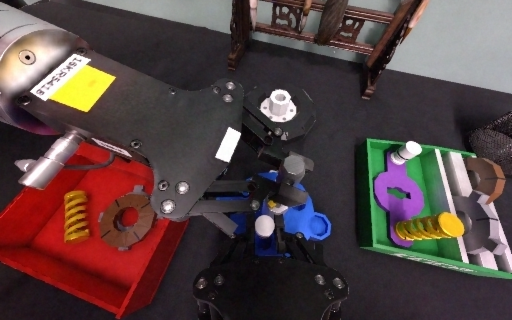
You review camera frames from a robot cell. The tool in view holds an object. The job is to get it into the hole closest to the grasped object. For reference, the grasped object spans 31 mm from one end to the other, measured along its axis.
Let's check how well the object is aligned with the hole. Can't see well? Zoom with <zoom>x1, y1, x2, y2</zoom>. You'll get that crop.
<zoom>200, 180, 300, 280</zoom>
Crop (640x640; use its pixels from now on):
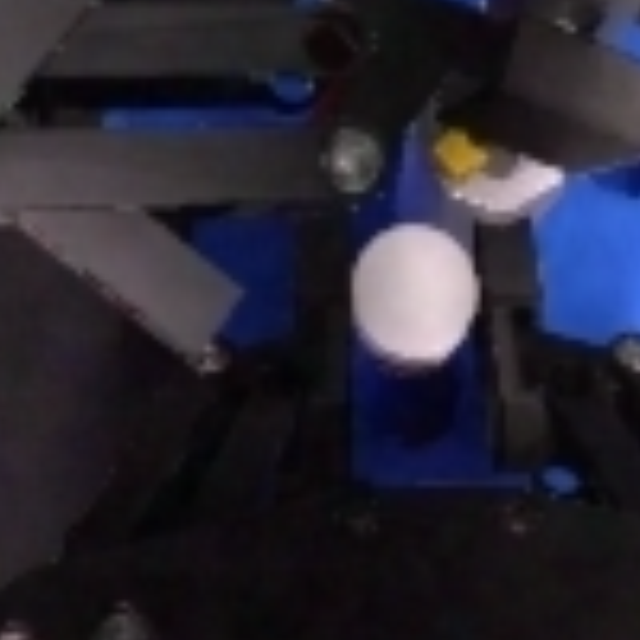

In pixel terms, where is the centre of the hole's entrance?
[412, 387]

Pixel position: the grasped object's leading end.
[406, 317]

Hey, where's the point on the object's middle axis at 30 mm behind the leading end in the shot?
[414, 290]

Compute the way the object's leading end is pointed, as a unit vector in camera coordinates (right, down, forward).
[0.00, 0.47, 0.88]

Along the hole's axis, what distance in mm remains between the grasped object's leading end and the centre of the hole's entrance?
Unclear from nearly end-on: probably 7 to 30 mm. A side view would help.

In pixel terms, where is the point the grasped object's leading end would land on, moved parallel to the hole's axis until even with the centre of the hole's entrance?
[402, 325]

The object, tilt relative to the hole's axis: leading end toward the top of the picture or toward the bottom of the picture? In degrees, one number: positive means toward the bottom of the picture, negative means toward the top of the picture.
1

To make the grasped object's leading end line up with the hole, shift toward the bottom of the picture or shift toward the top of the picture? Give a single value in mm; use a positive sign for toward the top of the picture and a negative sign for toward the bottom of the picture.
-9.9

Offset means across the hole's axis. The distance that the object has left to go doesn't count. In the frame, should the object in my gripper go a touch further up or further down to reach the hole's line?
down
